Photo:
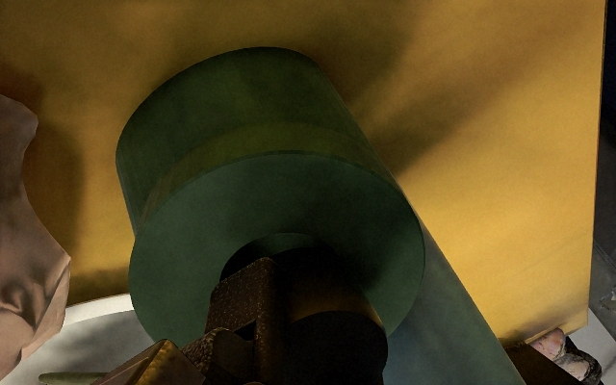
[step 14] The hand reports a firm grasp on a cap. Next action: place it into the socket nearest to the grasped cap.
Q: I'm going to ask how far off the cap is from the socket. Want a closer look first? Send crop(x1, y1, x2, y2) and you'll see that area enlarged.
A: crop(160, 155, 390, 385)
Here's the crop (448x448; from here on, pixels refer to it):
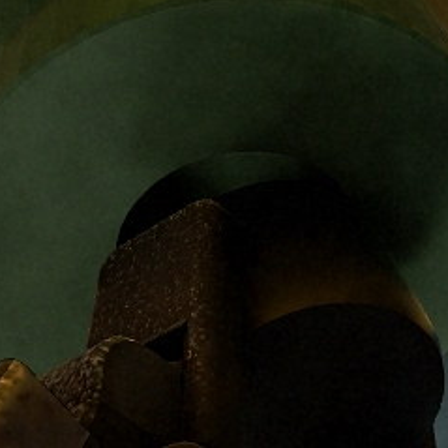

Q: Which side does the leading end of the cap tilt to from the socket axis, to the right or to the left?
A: left

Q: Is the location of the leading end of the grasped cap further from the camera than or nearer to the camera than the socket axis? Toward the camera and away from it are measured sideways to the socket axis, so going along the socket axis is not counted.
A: further

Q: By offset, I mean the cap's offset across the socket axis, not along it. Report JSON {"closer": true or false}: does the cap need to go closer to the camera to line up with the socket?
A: {"closer": true}

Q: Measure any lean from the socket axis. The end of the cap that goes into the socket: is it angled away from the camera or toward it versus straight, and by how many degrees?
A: Away from the camera, 4°

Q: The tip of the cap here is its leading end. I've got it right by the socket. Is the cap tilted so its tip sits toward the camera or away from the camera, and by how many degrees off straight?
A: Tip away from the camera, 4°

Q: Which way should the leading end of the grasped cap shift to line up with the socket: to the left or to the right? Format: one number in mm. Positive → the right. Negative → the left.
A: -3

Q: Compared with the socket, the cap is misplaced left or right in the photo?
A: Right
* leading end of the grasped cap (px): (267, 283)
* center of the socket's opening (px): (240, 253)
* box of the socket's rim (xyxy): [116, 152, 361, 343]
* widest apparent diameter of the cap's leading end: 244 px
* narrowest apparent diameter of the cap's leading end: 189 px
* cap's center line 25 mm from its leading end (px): (313, 398)
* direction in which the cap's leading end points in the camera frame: [-0.26, -0.41, 0.87]
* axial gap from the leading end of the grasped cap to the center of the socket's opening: 4 mm
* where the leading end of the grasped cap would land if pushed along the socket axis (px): (264, 267)
